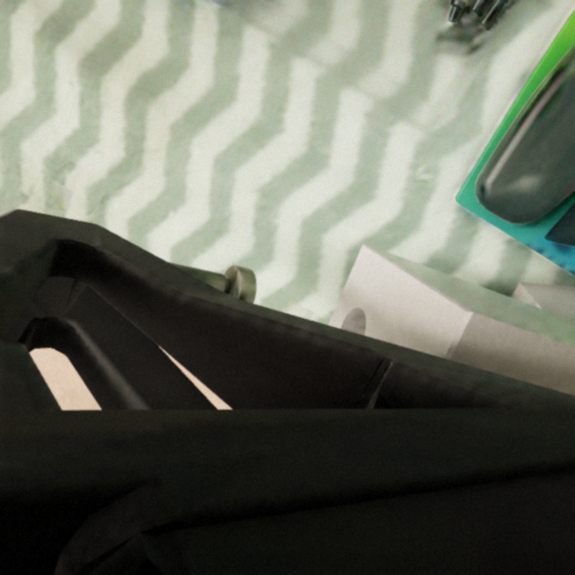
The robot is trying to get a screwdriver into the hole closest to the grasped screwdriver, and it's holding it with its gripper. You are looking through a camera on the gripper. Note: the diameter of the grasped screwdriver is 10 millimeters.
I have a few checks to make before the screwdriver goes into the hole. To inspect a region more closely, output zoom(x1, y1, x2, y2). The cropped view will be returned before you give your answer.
zoom(190, 190, 400, 400)
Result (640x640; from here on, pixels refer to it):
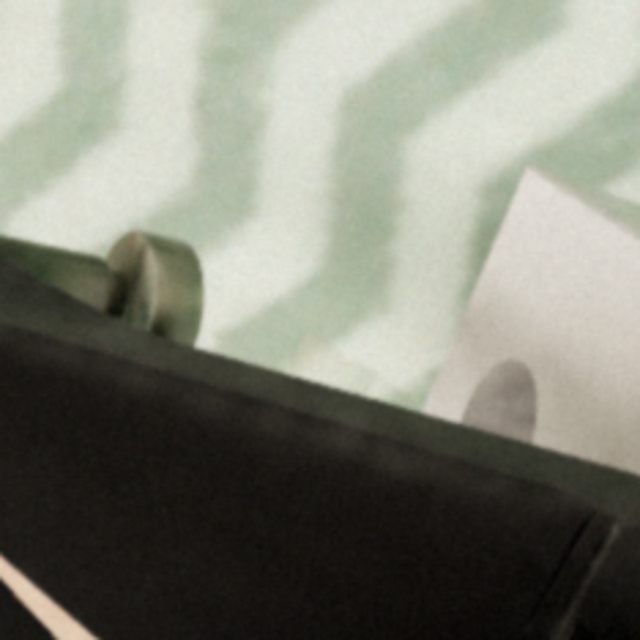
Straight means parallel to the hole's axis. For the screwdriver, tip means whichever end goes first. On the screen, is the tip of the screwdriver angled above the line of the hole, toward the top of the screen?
Yes
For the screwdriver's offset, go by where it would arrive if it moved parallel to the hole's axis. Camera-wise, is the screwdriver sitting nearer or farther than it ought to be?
farther
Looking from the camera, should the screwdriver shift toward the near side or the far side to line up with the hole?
Near side
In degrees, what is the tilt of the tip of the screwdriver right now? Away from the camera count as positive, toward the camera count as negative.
+11°
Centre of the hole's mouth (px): [493, 437]
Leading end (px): [176, 316]
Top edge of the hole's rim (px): [516, 359]
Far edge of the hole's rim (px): [458, 426]
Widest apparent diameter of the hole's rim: 163 px
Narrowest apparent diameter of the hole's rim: 75 px
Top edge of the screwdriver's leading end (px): [192, 241]
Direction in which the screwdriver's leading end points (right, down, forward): [0.84, 0.18, 0.51]
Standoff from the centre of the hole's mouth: 24.5 mm
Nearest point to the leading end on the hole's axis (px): [171, 341]
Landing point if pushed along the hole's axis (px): [494, 413]
